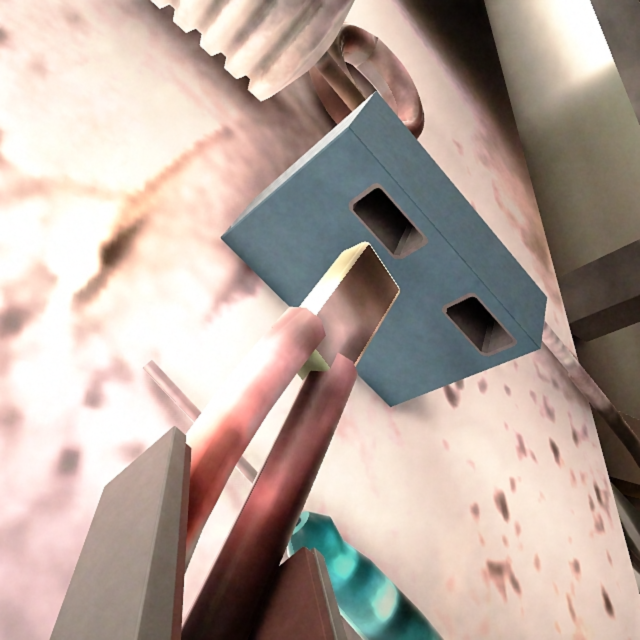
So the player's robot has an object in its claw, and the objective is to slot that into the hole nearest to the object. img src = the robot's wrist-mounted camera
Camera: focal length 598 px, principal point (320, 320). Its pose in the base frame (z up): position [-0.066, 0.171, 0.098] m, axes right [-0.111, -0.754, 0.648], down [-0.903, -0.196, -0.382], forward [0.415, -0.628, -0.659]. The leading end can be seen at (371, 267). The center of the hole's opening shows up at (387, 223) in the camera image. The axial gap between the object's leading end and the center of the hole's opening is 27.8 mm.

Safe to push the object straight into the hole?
Not yet. Twist the object 6.8° counterclockwise, as seen from its tail end. Move the object 2.0 mm left. Then guide it straight in.

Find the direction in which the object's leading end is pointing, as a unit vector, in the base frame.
[0.81, -0.58, 0.04]

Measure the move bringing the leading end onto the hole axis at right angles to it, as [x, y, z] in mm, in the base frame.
[1.0, 1.5, -0.9]

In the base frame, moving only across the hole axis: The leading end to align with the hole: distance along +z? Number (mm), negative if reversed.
-0.9

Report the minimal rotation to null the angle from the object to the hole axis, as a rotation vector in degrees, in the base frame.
[1, 2, 0]

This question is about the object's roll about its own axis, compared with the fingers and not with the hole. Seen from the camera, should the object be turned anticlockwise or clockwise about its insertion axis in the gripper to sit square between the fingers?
Anticlockwise

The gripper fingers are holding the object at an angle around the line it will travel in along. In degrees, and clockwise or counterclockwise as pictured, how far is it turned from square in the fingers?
2.3 degrees, clockwise
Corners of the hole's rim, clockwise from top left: (350, 206), (378, 185), (425, 239), (396, 257)
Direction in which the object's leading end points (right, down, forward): [0.37, -0.64, 0.68]
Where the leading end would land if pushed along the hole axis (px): (392, 225)
